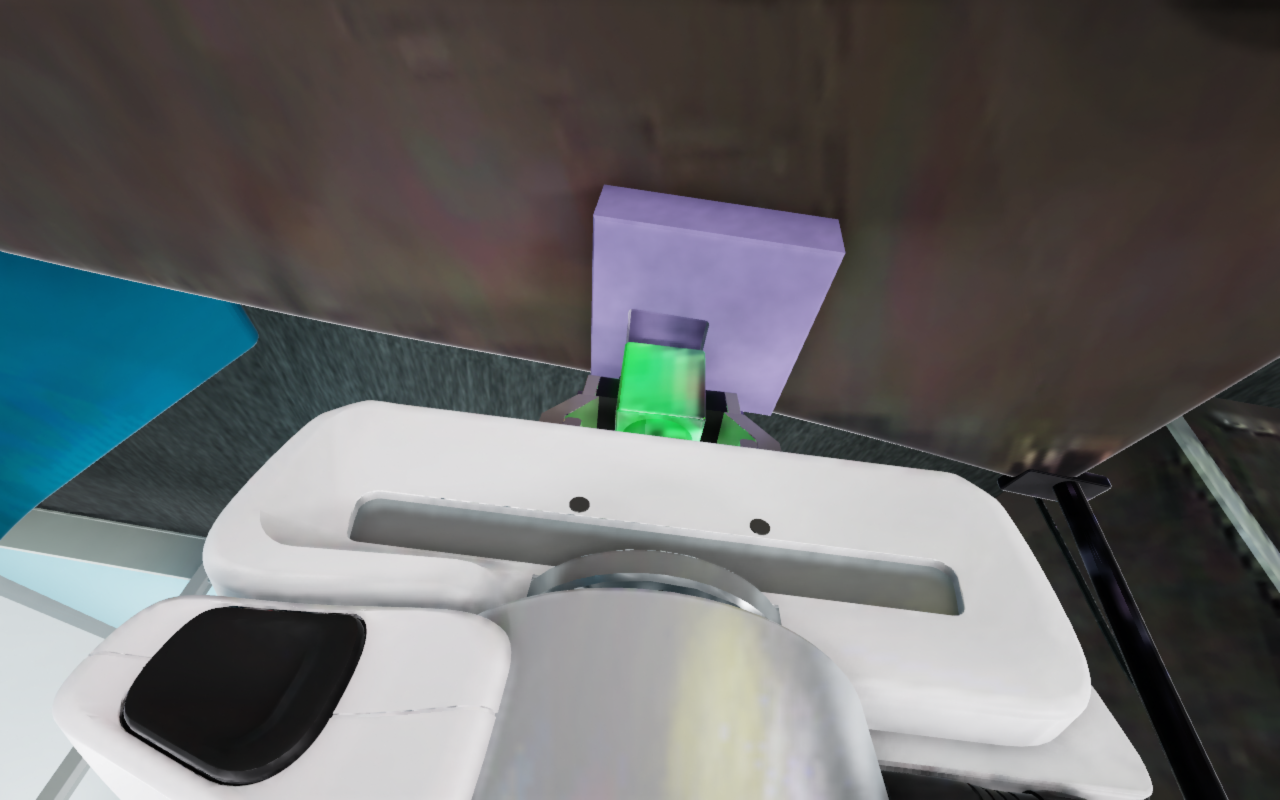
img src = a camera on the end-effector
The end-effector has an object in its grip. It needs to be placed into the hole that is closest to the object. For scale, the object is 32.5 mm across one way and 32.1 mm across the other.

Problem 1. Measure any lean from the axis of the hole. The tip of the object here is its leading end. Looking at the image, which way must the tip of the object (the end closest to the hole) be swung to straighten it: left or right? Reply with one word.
right

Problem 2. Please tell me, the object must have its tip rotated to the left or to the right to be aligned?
To the right.

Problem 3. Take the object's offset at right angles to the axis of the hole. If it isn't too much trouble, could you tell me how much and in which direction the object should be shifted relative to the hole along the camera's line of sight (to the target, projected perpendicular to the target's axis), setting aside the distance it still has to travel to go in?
3.4 mm toward the camera

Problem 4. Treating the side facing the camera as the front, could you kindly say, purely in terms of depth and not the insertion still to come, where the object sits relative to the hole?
Behind it
